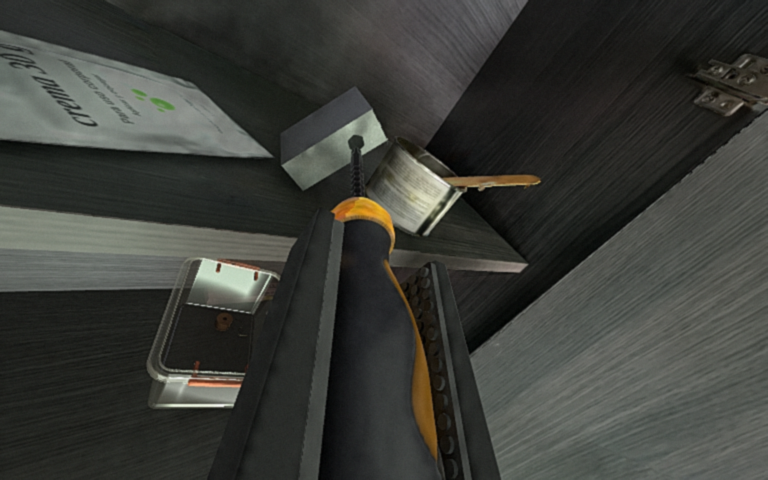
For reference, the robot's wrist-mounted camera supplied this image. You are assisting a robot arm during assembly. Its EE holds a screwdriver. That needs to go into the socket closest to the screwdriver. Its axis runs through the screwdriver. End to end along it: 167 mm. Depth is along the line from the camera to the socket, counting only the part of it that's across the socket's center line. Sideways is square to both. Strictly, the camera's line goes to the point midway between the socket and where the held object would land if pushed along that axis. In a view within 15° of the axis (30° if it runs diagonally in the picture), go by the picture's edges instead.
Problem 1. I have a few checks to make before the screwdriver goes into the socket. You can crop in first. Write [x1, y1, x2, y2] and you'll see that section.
[310, 100, 410, 200]
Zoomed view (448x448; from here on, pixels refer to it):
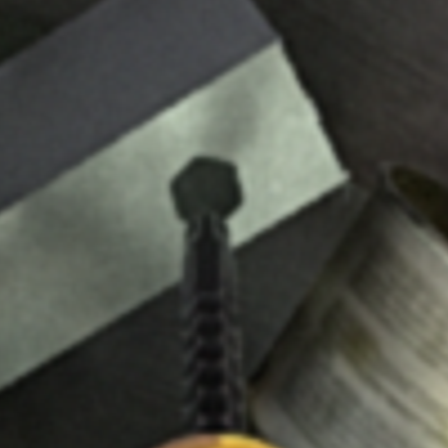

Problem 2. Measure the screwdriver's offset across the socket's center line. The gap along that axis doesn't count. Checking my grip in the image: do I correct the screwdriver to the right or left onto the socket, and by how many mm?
Right, 1.1 mm

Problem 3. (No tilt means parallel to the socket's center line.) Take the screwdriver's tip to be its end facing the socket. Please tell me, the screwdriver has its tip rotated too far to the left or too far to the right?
Too far to the right.

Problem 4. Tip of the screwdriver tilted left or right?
Right

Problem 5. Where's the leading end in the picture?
(206, 213)

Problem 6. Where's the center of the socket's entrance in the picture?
(207, 192)

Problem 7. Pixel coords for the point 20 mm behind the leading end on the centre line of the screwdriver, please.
(209, 288)

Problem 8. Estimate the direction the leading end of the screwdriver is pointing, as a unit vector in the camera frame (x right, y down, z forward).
[-0.08, -0.66, 0.74]

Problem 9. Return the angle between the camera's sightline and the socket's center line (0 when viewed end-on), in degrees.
25°

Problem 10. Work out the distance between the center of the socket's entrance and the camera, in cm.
17.7 cm

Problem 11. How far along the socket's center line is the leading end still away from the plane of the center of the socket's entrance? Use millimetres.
4.3 mm

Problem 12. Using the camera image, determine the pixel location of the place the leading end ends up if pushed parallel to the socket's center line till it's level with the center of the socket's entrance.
(200, 199)
